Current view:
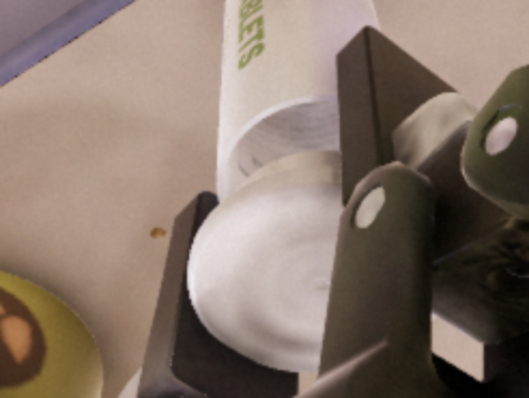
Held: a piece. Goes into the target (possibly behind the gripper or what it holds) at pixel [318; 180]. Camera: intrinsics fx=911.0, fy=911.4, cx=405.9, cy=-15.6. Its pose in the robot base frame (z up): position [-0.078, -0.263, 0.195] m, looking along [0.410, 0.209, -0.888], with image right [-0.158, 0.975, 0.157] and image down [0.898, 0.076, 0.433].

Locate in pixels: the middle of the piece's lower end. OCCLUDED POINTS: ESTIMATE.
[320, 227]
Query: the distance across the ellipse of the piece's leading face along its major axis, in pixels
191
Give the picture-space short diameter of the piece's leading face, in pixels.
146
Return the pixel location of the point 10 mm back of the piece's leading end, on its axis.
[321, 279]
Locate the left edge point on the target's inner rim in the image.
[223, 193]
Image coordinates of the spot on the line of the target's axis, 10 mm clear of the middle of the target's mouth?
[323, 225]
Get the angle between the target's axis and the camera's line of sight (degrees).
38
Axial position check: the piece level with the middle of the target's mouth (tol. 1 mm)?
no
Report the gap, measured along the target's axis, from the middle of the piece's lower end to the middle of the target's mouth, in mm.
6.4
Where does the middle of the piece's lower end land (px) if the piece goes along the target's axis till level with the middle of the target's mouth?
[317, 199]
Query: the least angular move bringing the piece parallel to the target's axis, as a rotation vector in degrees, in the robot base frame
[-4, -2, 0]
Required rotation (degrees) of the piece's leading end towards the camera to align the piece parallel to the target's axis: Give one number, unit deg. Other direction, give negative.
-1
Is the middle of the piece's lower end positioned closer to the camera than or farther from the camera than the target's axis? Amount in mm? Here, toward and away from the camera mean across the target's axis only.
3.5 mm farther
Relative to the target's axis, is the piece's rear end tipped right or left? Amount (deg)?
4° left
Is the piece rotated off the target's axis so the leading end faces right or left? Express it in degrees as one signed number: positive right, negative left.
4
